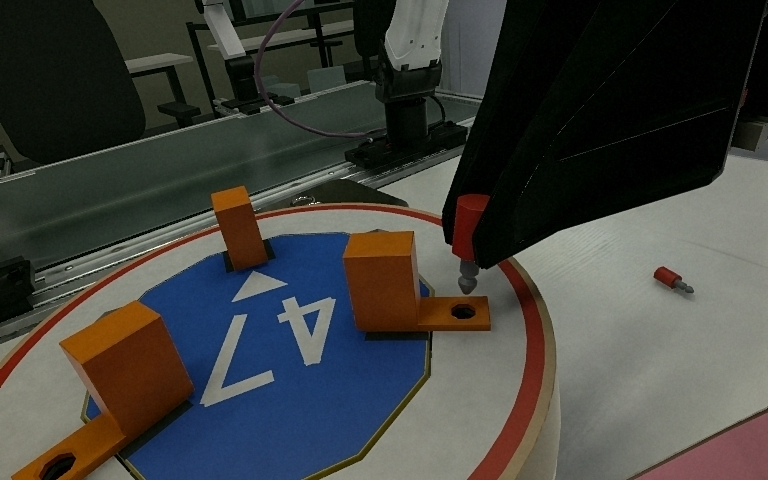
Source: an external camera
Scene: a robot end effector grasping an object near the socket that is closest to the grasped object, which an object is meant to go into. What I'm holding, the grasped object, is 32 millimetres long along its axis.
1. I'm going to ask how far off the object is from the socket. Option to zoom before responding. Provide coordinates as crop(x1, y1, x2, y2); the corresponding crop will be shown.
crop(390, 210, 530, 350)
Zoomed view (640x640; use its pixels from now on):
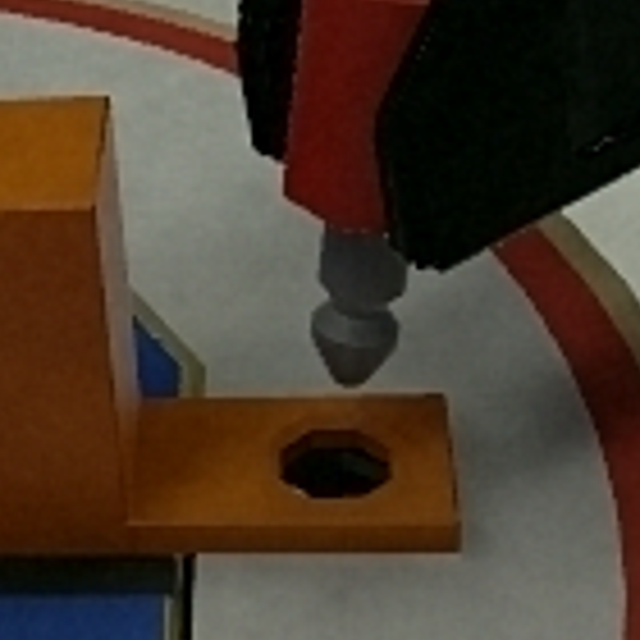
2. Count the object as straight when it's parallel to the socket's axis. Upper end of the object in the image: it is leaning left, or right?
right
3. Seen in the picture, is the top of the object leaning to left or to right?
right
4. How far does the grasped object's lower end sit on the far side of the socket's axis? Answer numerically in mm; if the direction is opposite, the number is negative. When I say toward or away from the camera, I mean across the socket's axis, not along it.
+2.6
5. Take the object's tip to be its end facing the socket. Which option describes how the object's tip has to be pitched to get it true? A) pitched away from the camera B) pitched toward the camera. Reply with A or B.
A
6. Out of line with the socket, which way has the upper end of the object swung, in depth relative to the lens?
Away from the lens
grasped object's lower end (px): [347, 380]
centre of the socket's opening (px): [335, 454]
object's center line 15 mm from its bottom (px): [374, 192]
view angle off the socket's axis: 51°
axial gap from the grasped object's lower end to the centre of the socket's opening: 4.5 mm
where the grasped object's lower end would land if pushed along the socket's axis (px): [349, 430]
